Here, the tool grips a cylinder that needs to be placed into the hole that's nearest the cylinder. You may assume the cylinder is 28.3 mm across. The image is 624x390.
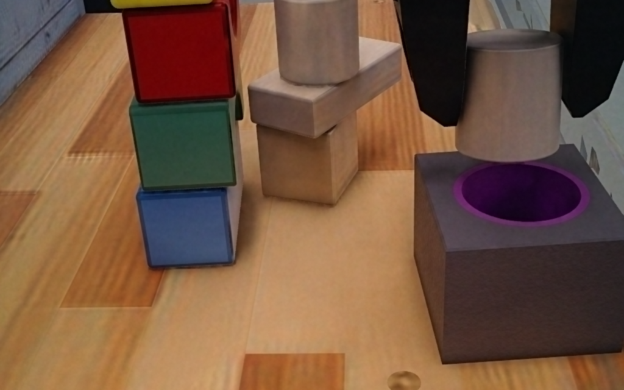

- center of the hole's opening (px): [520, 191]
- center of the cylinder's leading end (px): [506, 146]
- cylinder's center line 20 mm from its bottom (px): [508, 76]
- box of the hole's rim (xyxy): [461, 164, 581, 221]
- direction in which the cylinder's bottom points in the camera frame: [0.06, 0.93, 0.36]
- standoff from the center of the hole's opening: 10.8 mm
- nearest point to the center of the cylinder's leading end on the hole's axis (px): [523, 156]
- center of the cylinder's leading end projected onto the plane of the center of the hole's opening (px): [504, 180]

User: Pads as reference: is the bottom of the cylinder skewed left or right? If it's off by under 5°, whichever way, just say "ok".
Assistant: ok

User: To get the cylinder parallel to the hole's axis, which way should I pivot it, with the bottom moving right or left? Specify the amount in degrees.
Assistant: 2° left

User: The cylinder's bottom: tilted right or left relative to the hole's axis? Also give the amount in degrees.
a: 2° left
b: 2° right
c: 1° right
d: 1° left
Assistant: b

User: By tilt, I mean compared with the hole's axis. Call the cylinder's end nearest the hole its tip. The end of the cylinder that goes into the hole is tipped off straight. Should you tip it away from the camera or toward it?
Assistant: away

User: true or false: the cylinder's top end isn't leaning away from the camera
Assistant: false

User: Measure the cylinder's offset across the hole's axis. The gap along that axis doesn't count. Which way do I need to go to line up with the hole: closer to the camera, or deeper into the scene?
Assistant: Closer to the camera.

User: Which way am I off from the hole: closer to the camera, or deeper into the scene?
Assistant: Deeper into the scene.
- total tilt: 8°
